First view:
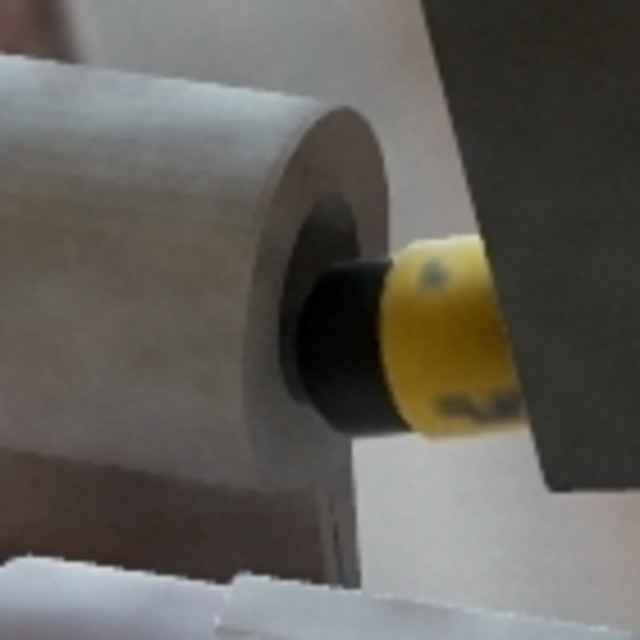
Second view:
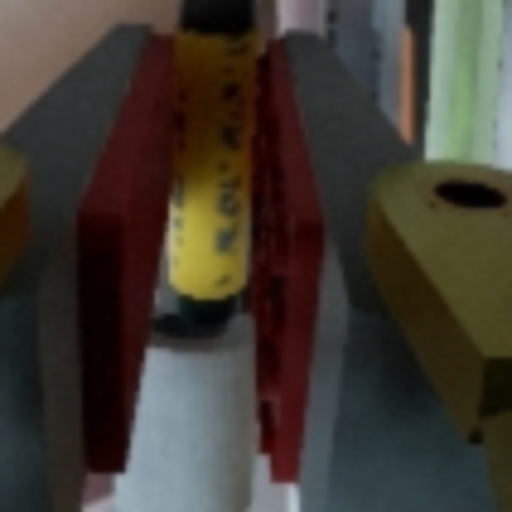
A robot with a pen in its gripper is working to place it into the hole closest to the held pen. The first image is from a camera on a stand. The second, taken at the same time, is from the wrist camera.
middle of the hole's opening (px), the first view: (319, 298)
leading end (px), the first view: (327, 353)
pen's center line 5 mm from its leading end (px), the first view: (416, 343)
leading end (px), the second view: (206, 313)
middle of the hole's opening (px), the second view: (188, 325)
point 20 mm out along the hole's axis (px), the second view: (193, 180)
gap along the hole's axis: 0.1 cm
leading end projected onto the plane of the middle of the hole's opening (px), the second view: (205, 322)
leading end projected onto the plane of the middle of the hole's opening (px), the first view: (303, 349)

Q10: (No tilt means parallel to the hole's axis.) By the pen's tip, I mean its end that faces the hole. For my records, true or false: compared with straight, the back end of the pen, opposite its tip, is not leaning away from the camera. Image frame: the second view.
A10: True

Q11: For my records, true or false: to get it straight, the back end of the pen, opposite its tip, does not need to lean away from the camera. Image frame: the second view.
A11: False

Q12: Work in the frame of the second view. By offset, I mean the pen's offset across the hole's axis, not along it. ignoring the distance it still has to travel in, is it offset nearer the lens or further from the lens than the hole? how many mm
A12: further from the lens, 2 mm

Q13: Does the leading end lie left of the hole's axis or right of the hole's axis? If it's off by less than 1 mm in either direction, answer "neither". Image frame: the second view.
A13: right
